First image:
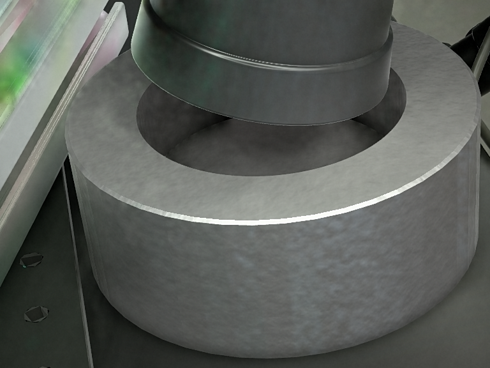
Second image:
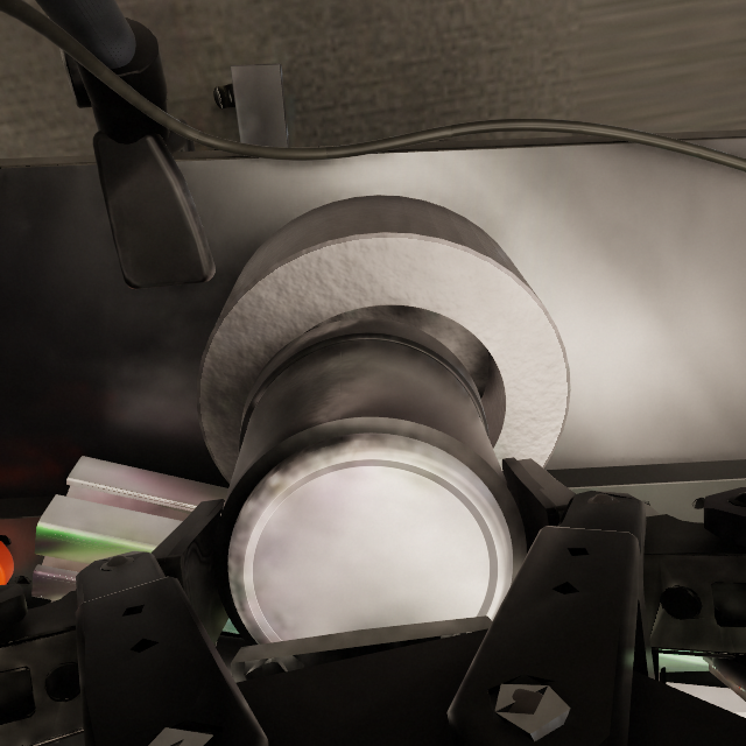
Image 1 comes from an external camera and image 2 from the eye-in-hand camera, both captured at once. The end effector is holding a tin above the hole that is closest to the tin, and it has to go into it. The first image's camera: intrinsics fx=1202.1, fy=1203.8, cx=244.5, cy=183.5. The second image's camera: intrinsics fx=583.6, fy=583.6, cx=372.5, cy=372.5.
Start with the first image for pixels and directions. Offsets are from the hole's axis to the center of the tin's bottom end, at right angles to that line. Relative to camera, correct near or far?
Near

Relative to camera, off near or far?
Far

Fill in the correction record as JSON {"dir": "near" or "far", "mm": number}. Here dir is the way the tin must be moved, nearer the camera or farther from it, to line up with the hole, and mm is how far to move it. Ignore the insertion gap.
{"dir": "near", "mm": 7}

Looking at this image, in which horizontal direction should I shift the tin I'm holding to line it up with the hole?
To the right.

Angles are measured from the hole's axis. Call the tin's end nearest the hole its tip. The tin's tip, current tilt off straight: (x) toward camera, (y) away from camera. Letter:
x

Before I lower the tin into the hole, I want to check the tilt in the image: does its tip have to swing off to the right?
Yes

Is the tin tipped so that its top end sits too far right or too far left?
right

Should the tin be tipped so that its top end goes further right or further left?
left
